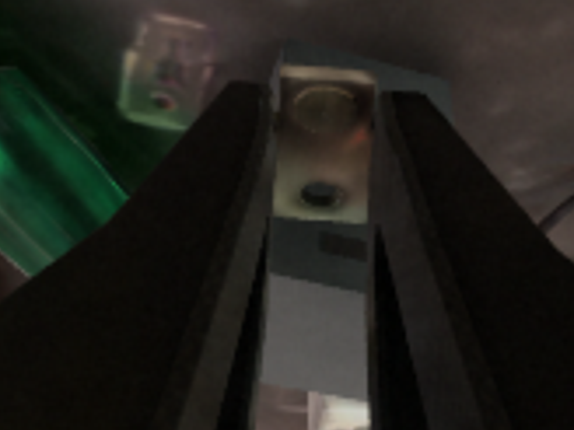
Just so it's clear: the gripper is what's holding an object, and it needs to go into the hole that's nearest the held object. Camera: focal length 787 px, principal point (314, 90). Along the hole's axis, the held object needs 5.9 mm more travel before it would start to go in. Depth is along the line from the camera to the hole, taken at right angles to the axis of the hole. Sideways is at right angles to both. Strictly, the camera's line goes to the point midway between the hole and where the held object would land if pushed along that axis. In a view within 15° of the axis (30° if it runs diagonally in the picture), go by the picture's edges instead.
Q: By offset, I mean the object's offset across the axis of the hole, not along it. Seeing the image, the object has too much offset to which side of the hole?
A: The left

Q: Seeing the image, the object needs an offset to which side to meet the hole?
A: The right

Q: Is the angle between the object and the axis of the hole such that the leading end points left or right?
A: Right

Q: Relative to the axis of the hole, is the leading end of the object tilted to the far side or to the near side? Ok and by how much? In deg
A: Far side, 8°

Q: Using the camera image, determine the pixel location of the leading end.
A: (318, 215)

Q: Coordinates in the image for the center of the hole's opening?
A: (374, 253)

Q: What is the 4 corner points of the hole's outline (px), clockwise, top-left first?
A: (326, 233), (421, 254), (422, 273), (325, 251)

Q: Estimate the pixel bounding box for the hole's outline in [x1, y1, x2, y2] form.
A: [325, 233, 422, 273]

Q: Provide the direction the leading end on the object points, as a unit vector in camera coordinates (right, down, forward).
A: [-0.04, 0.69, 0.72]

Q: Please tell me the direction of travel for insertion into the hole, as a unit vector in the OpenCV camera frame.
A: [-0.30, 0.66, 0.69]

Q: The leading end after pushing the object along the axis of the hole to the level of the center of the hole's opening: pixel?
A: (305, 239)

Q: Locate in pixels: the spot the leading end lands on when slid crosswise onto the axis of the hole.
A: (390, 229)
